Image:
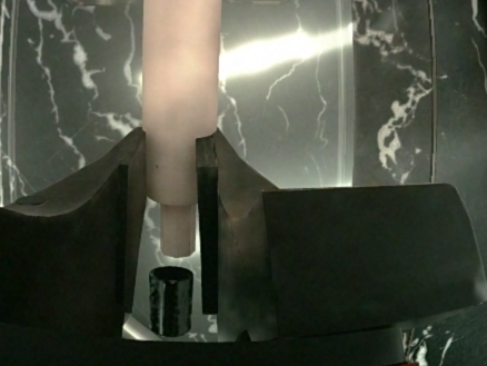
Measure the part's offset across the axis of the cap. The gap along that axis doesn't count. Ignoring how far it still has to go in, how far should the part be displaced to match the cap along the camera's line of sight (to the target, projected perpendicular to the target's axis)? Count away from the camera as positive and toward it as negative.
+2.0 mm
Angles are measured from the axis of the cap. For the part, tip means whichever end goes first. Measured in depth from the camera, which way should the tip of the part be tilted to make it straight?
Toward the camera
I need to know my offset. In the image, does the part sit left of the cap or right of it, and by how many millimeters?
Right of it, 2.3 mm
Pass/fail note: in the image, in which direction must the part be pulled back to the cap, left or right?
Left
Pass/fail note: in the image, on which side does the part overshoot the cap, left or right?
Right
